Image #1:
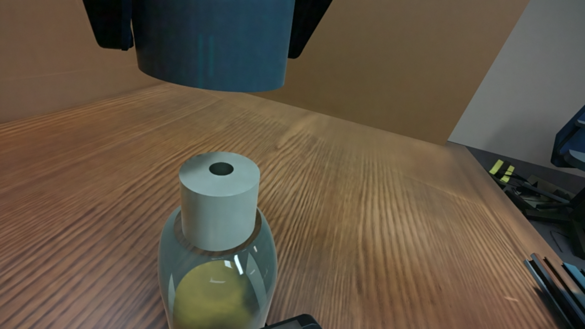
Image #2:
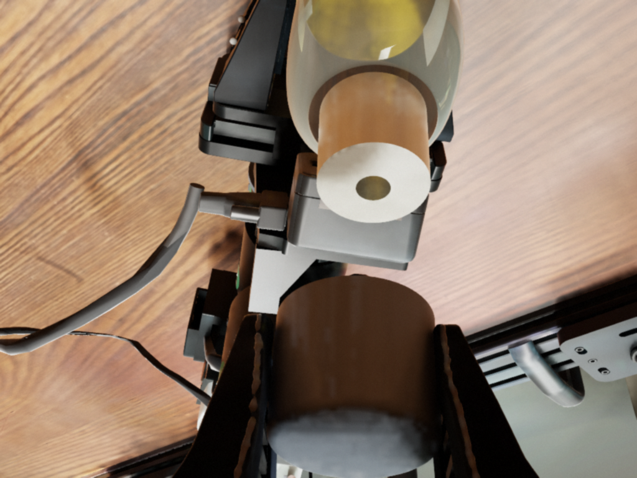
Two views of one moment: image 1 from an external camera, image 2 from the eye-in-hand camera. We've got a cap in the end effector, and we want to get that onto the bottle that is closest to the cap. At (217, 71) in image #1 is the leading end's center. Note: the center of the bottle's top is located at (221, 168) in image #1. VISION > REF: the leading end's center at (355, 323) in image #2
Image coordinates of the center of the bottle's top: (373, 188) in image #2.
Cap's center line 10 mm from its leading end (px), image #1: (218, 23)
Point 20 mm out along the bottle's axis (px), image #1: (222, 112)
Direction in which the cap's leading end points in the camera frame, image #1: [-0.17, 0.84, 0.51]
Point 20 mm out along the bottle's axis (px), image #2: (373, 256)
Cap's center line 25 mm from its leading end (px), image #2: (353, 441)
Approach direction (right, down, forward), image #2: [0.05, -0.77, 0.64]
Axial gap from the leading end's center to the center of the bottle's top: 32.8 mm
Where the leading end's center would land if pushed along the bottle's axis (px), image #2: (357, 205)
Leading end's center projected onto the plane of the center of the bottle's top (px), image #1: (216, 181)

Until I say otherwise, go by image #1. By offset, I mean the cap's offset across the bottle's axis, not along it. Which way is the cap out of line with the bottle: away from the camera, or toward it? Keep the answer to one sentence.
It is out of line toward the camera.

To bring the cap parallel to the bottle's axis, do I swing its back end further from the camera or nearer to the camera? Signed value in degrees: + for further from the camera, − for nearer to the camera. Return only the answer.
-1
